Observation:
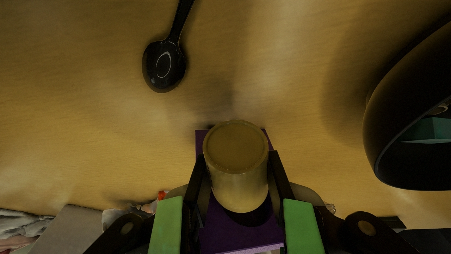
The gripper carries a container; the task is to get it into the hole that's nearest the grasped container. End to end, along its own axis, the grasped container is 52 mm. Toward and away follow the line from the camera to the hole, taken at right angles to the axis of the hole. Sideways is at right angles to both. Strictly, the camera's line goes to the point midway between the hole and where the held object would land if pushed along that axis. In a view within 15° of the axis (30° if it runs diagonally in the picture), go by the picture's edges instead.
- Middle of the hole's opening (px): (246, 192)
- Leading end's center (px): (239, 180)
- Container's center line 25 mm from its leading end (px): (237, 165)
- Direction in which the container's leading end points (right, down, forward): [0.12, 0.68, 0.73]
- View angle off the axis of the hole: 26°
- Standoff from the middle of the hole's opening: 12.1 mm
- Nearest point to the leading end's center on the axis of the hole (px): (250, 186)
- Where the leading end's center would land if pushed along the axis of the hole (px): (236, 187)
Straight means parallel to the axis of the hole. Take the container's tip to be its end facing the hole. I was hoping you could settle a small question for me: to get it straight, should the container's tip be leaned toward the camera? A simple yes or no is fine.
Yes
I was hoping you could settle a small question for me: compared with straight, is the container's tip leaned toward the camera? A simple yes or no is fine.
No
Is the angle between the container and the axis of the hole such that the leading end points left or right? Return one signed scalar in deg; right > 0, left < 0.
12
